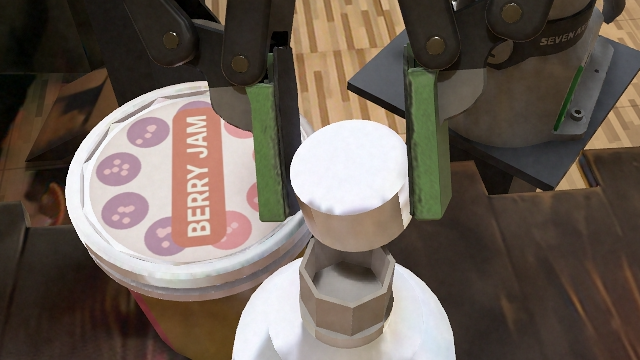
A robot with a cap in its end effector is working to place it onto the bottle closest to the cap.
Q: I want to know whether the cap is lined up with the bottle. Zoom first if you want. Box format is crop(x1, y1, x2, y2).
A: crop(190, 60, 490, 360)
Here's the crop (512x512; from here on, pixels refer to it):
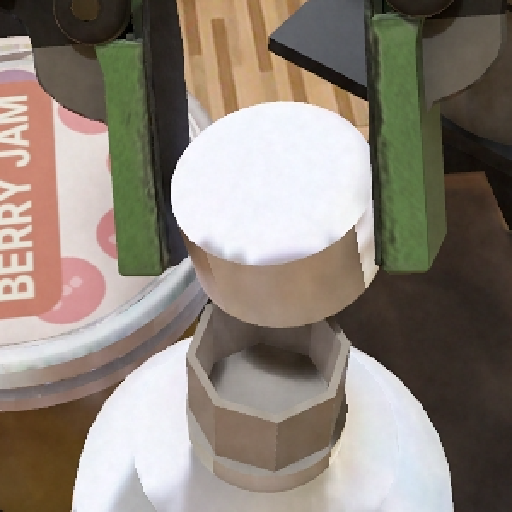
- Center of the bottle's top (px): (268, 349)
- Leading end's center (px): (287, 245)
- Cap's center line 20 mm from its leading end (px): (269, 173)
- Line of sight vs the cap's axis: 35.9 degrees
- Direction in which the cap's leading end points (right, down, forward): [0.19, 0.60, 0.78]
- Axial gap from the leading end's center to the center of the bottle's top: 6.5 mm
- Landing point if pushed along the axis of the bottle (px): (286, 267)

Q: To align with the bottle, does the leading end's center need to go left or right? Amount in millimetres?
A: Left, 2.4 mm

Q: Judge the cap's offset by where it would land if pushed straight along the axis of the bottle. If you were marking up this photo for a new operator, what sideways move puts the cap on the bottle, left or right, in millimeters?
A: Left, 2.4 mm

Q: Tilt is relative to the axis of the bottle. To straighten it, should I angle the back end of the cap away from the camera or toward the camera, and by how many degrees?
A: Away from the camera, 2.9 degrees

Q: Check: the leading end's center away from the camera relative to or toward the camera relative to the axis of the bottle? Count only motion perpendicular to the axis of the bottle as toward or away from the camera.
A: Away

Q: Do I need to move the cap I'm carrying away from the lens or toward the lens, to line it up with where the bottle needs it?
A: I need to move it toward the lens.

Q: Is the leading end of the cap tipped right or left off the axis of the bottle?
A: Right

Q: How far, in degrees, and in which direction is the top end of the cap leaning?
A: 10.0° to the left
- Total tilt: 10.4 degrees
